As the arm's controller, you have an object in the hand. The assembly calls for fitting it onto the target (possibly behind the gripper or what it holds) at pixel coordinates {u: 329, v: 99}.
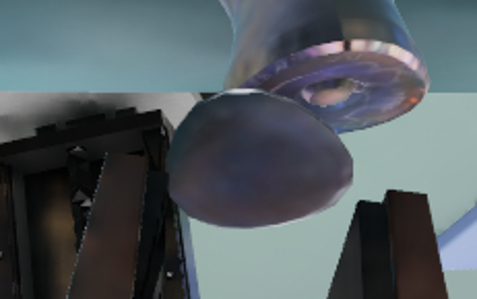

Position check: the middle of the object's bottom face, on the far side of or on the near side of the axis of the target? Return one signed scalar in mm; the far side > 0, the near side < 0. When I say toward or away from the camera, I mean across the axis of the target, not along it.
-1.3
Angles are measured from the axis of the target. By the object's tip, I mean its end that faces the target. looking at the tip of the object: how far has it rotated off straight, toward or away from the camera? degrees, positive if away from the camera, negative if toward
+25°
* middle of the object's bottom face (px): [255, 160]
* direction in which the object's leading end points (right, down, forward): [-0.01, -0.70, 0.71]
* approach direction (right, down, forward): [-0.16, -0.92, 0.35]
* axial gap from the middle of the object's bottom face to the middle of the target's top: 6.1 mm
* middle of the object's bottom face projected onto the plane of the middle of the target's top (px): [247, 108]
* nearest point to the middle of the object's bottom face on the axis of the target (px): [339, 150]
